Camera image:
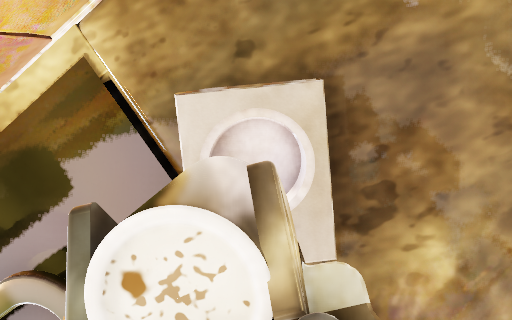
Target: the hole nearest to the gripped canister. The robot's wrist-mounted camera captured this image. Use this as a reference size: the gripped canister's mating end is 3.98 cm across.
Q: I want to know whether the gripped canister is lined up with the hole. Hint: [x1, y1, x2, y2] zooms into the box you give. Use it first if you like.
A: [20, 10, 330, 320]
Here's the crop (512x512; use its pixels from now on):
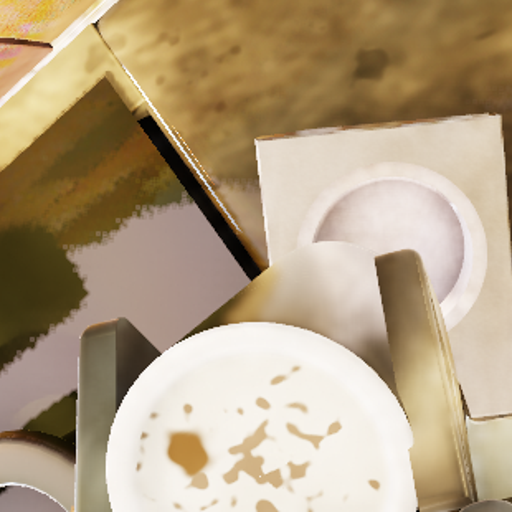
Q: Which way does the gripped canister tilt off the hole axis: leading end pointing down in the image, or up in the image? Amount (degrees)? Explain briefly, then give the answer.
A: Leading end at x=335, y=327
50 mm back along its center line: x=302, y=389
If it were straight, that would be at x=342, y=396
The difference has a component of 7.5 px up in the image
At about 5.68 px/mm, that's 7.5 / 5.68 = 1.3 mm
Its tail end leans asin(1.3 / 50) = 1° that way, so its leading end points down in the image
So: down, 1°
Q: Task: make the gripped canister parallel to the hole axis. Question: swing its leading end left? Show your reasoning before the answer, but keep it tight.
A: Leading end at x=335, y=327
50 mm back along its center line: x=302, y=389
If it were straight, that would be at x=342, y=396
The difference has a component of 40.2 px left
At about 5.9 px/mm, that's 40.2 / 5.9 = 6.8 mm
Its tail end leans asin(6.8 / 50) = 8° that way, so its leading end points right
So: yes
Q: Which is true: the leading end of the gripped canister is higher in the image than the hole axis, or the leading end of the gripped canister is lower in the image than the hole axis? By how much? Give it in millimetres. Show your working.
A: Leading end at x=335, y=327, hole at x=392, y=257
Gap along the axis ≈ 23.4 mm
Pushed straight in, it lands at x=332, y=305
Its miss has a component of 47.8 px down in the image
Scale that way ≈ 3.95 px/mm
Offset = 47.8 / 3.95 = 12.1 mm
So: lower, 12.1 mm
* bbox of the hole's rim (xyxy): [310, 176, 473, 335]
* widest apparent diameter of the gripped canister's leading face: 178 px
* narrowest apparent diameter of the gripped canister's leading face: 171 px
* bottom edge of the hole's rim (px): x=392, y=336
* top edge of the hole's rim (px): x=392, y=175
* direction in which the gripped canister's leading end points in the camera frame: [0.05, -0.12, 0.99]
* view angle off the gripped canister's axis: 14°
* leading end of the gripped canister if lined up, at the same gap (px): x=401, y=273
